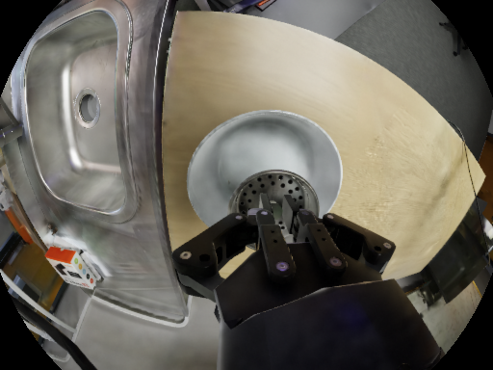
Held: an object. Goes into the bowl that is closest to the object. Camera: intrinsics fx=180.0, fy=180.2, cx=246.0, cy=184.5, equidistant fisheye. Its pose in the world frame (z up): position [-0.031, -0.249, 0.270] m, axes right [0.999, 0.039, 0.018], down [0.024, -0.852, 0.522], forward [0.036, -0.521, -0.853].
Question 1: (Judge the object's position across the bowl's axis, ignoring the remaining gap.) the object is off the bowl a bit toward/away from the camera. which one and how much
toward, 3 mm

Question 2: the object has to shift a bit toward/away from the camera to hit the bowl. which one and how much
away, 3 mm

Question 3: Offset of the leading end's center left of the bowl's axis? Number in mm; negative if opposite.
-1

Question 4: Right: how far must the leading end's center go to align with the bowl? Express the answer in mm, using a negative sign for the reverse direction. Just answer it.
-1

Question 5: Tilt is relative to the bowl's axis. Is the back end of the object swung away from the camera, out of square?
No

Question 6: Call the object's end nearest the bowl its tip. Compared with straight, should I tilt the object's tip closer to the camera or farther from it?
Closer to the camera.

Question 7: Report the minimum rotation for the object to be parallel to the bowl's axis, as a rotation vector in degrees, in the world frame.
[12, 4, 0]

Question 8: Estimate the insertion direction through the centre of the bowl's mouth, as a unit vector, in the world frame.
[0.00, 0.00, -1.00]

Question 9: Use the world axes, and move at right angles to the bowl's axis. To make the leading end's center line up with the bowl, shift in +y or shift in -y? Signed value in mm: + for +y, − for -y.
-3

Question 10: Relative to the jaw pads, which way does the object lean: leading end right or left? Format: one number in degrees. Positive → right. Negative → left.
3

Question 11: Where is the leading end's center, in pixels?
(272, 205)

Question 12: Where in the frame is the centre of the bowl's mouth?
(268, 192)

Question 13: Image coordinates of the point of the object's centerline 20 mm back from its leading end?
(273, 214)

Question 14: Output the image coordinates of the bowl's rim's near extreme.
(249, 113)

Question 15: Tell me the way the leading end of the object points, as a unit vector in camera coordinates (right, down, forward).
[0.04, -0.33, 0.94]

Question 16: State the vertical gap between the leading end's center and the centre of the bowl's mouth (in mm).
26 mm

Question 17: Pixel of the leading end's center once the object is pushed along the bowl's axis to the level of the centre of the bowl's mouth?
(268, 190)
